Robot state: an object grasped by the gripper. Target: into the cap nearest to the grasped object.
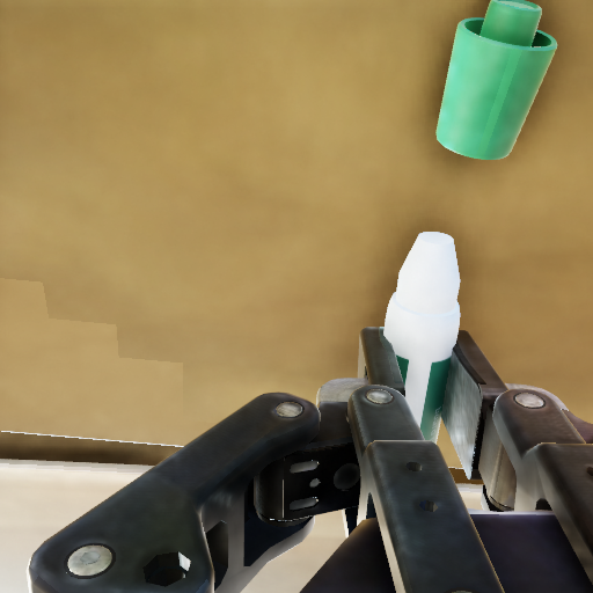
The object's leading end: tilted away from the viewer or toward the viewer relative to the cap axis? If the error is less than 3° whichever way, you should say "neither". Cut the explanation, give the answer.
away
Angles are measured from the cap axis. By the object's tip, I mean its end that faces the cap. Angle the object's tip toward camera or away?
toward
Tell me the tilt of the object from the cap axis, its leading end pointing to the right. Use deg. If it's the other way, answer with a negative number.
-7
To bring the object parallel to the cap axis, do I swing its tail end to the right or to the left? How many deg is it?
7° left
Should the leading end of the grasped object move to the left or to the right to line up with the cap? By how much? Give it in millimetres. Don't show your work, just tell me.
1.5 mm right
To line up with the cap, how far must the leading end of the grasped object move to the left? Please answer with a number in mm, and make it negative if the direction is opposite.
-1.5
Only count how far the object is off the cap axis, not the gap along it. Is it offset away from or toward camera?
Toward
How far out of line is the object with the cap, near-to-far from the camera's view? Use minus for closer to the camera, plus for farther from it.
-3.6 mm
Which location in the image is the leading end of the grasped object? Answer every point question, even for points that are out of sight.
(435, 237)
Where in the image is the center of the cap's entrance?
(472, 143)
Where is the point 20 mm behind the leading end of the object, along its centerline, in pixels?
(423, 313)
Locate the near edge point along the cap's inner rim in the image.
(469, 155)
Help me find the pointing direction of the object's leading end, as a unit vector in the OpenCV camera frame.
[0.06, -0.89, -0.45]
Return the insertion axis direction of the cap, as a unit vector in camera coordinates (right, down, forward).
[0.13, -0.79, -0.60]
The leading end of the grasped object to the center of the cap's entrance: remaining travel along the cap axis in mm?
22.6 mm
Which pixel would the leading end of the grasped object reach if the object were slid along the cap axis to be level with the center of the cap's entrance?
(463, 147)
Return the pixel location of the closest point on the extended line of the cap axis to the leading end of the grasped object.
(444, 232)
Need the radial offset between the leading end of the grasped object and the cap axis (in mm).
3.9
